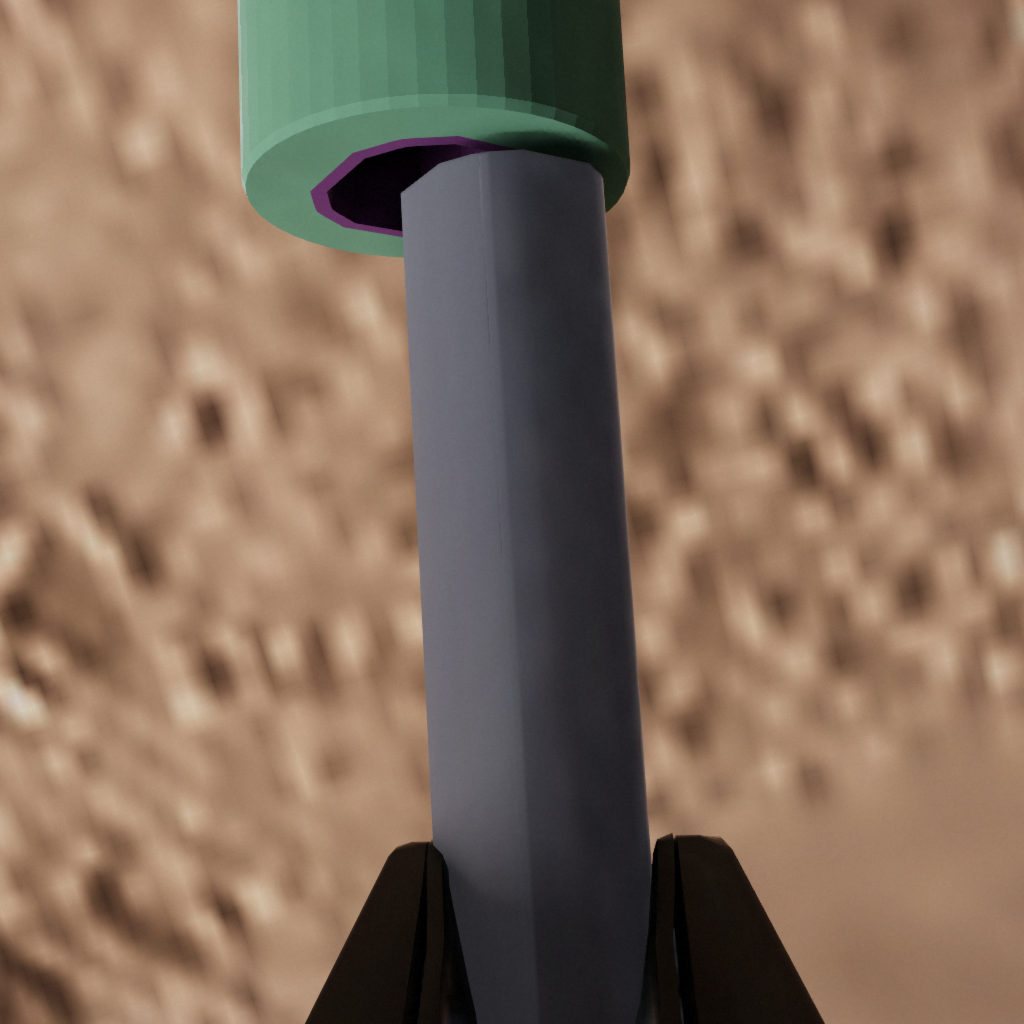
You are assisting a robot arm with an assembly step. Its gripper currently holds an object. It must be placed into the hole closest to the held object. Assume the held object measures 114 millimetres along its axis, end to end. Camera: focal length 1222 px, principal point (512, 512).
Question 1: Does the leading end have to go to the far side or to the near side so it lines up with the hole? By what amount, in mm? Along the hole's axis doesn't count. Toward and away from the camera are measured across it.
3 mm to the far side

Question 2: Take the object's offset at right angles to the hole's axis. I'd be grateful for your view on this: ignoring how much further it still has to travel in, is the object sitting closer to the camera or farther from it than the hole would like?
closer

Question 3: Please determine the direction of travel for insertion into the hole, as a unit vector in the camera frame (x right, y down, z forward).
[-0.05, -0.99, 0.13]

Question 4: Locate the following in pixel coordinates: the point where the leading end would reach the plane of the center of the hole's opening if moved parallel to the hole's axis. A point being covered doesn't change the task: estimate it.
(500, 171)

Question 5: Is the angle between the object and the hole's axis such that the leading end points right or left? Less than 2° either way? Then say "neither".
neither

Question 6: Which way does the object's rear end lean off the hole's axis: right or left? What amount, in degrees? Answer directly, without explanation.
1° right

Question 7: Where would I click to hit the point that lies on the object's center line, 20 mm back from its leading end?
(520, 517)

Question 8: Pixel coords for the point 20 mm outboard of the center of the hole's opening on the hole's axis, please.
(451, 503)

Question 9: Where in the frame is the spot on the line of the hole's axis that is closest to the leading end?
(439, 214)

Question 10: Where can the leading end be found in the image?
(501, 193)

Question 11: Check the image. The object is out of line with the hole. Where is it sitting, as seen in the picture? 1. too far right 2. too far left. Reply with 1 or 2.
1

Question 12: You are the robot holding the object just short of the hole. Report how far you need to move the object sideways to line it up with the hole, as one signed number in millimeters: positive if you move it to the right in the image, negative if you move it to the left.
-4 mm

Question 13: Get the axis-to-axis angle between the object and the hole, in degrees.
1
